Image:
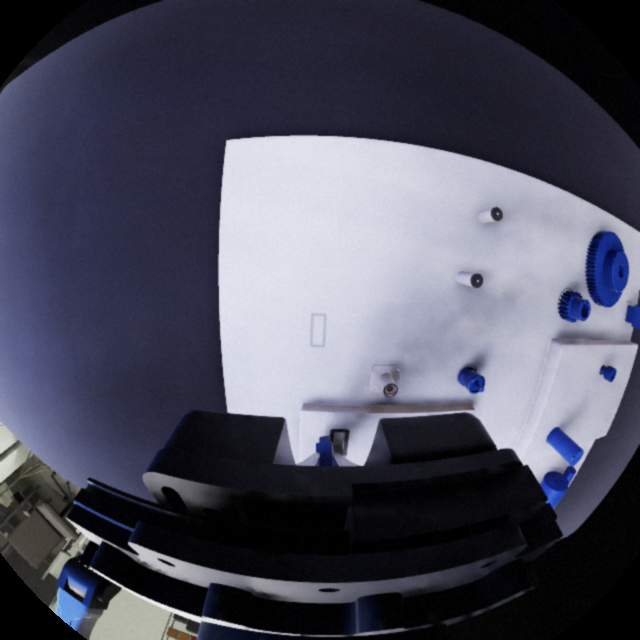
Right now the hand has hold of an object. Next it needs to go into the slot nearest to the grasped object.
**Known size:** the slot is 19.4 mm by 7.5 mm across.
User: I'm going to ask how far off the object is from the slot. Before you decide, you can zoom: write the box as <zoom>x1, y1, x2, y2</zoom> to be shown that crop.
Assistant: <zoom>290, 400, 390, 500</zoom>
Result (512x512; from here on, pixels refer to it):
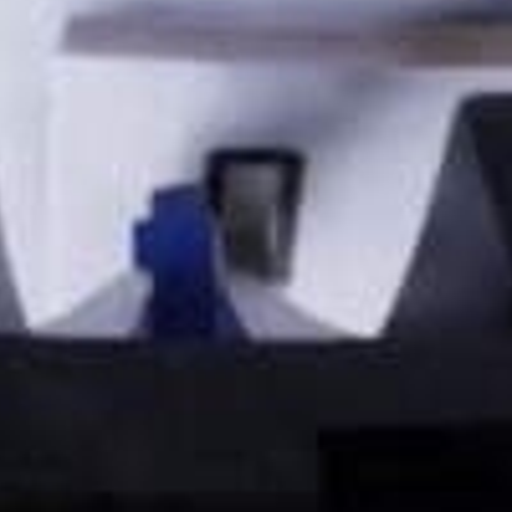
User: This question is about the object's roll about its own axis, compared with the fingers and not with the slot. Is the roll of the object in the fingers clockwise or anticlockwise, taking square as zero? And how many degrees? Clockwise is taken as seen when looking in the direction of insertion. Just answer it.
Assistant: Anticlockwise, 10°
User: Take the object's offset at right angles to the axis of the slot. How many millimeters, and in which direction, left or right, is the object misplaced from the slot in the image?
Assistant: 7.6 mm, left
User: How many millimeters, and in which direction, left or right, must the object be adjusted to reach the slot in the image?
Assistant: 7.6 mm, right
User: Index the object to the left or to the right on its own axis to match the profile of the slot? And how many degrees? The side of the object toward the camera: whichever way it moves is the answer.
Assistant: Right, 12°
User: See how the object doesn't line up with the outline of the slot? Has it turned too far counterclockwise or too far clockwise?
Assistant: counterclockwise
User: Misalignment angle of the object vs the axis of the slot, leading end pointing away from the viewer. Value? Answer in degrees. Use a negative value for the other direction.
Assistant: 8
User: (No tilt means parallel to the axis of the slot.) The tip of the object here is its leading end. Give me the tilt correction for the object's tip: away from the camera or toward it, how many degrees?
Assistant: Toward the camera, 8°
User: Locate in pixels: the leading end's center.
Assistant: [188, 246]
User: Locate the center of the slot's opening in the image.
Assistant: [248, 224]
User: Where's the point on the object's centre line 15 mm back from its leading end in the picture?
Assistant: [186, 314]
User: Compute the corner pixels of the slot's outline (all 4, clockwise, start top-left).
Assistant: [224, 164], [286, 166], [271, 281], [213, 279]
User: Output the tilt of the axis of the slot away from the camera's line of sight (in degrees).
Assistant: 40°
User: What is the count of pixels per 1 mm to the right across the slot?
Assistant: 7.9
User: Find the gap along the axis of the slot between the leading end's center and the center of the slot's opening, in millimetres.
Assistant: 4.7 mm
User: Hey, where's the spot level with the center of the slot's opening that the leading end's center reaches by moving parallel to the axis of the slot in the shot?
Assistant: [188, 223]
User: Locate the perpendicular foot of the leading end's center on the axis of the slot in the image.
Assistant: [249, 248]
